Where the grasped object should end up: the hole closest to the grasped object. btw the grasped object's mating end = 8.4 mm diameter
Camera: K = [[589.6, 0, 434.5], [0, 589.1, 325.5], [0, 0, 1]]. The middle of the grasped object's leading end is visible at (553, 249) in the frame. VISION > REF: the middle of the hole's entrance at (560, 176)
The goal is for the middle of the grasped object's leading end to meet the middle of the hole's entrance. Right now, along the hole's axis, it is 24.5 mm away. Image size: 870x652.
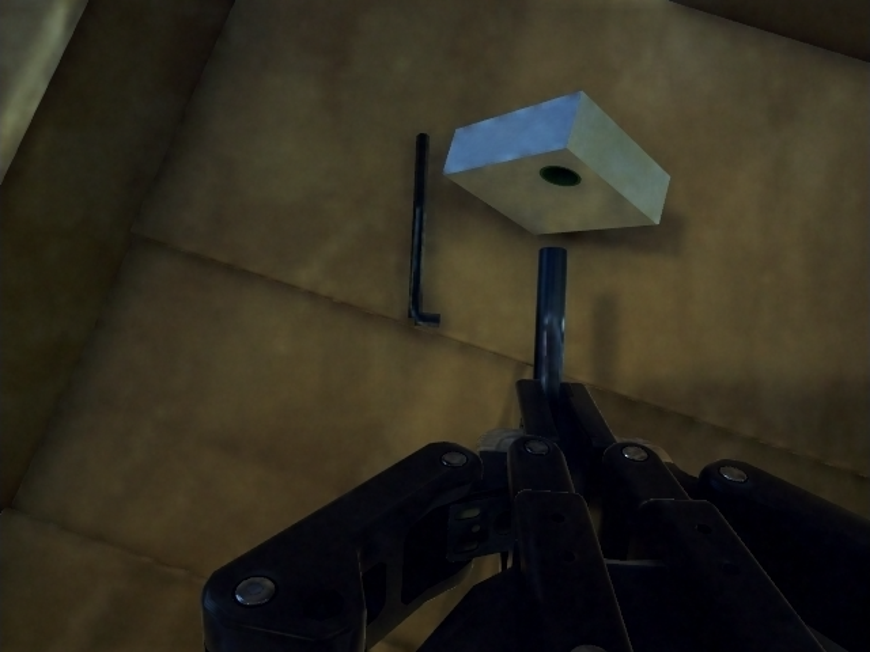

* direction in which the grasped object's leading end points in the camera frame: [0.06, -0.99, 0.10]

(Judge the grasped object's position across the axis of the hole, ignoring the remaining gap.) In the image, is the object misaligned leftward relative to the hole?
No
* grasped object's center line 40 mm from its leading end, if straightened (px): (518, 380)
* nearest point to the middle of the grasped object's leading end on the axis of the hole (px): (539, 250)
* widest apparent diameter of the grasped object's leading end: 29 px
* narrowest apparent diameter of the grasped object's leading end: 7 px

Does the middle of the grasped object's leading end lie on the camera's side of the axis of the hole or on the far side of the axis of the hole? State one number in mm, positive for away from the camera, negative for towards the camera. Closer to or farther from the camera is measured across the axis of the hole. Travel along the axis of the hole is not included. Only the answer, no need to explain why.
-3
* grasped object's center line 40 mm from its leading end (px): (547, 386)

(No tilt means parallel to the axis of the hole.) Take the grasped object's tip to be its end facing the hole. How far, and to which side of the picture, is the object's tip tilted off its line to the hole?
12° to the left

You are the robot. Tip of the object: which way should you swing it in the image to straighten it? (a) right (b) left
a

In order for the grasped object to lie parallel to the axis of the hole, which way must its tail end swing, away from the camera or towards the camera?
towards
